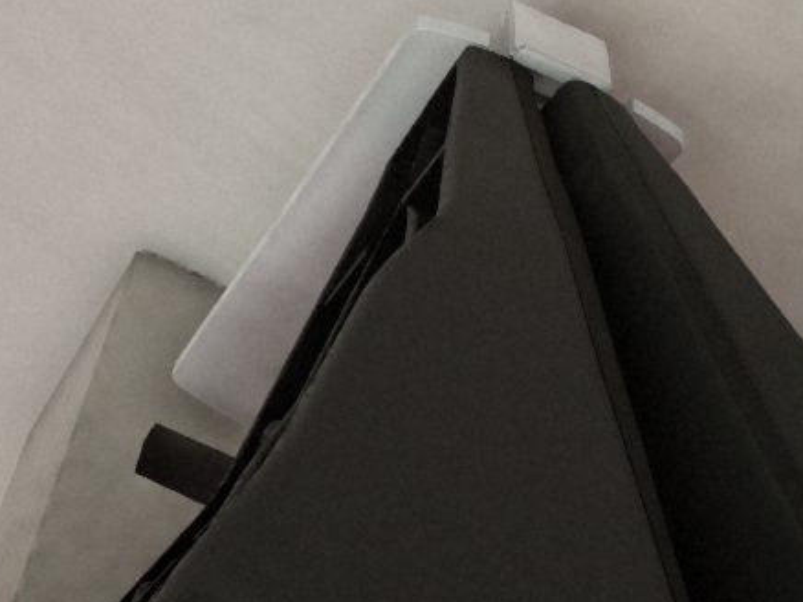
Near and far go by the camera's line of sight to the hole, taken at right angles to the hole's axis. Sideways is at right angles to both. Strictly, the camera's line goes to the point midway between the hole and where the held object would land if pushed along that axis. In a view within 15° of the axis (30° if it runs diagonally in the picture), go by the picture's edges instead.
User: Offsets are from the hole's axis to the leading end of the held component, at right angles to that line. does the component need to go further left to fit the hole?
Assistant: no
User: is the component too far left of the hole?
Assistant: yes
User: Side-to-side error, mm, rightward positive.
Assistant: -4.3 mm
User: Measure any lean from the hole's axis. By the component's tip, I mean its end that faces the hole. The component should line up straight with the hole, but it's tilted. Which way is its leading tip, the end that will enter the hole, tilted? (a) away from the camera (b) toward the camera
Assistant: a
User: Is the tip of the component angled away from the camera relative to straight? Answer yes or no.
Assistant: yes
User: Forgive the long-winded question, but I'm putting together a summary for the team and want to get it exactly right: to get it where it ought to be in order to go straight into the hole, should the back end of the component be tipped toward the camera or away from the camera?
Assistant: Away
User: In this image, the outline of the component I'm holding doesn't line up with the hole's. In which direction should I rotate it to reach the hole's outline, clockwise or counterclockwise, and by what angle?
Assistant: Clockwise, 2°.
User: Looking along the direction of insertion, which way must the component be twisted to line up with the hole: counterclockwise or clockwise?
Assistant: clockwise
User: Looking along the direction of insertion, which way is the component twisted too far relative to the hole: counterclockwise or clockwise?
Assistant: counterclockwise
